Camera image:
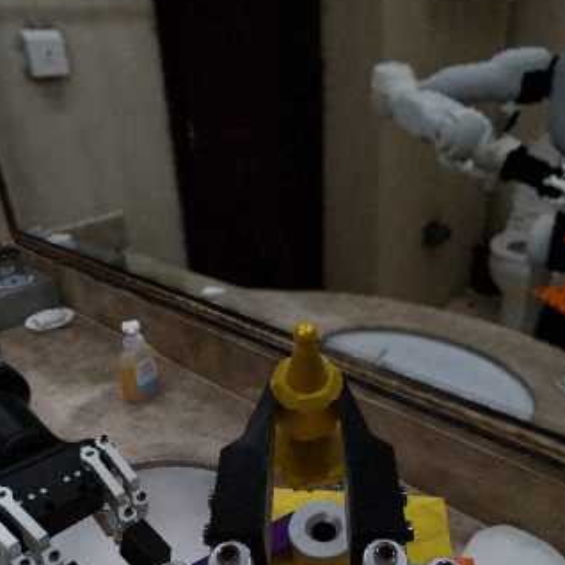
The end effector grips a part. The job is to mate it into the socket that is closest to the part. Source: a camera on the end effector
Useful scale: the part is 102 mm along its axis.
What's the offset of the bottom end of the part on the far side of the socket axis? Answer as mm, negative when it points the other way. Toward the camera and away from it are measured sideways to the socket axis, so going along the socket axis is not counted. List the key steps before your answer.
Leading end at [309, 489], socket at [323, 527]
Gap along the axis ≈ 15.5 mm
Pushed straight in, it lands at [310, 515]
Its miss has a component of 11.9 px to the far side
Scale that way ≈ 1.87 px/mm
Offset = 11.9 / 1.87 = 6.4 mm
So: +6.4
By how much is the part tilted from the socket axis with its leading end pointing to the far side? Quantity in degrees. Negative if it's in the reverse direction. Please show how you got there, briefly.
Leading end at [309, 489]
50 mm back along its center line: [307, 425]
If it were straight, that would be at [304, 390]
The difference has a component of 28.7 px to the near side
At about 1.66 px/mm, that's 28.7 / 1.66 = 17.3 mm
Its top leans asin(17.3 / 50) = 20° that way, so its leading end points to the far side
So: +20
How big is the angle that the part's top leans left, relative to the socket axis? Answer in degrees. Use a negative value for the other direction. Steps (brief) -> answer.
Leading end at [309, 489]
50 mm back along its center line: [307, 425]
If it were straight, that would be at [304, 390]
The difference has a component of 2.1 px right
At about 2.75 px/mm, that's 2.1 / 2.75 = 0.8 mm
Its top leans asin(0.8 / 50) = 1° that way, so its leading end points left
So: -1
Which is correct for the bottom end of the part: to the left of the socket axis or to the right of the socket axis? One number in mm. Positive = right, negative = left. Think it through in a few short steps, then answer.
Leading end at [309, 489], socket at [323, 527]
Gap along the axis ≈ 15.5 mm
Pushed straight in, it lands at [310, 515]
Its miss has a component of 12.3 px left
Scale that way ≈ 2.34 px/mm
Offset = 12.3 / 2.34 = 5.3 mm
So: -5.3
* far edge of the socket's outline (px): [322, 513]
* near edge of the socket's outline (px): [324, 541]
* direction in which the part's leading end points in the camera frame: [0.01, 0.68, 0.73]
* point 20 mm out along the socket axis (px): [322, 491]
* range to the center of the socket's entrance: 24.3 cm
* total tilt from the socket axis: 20°
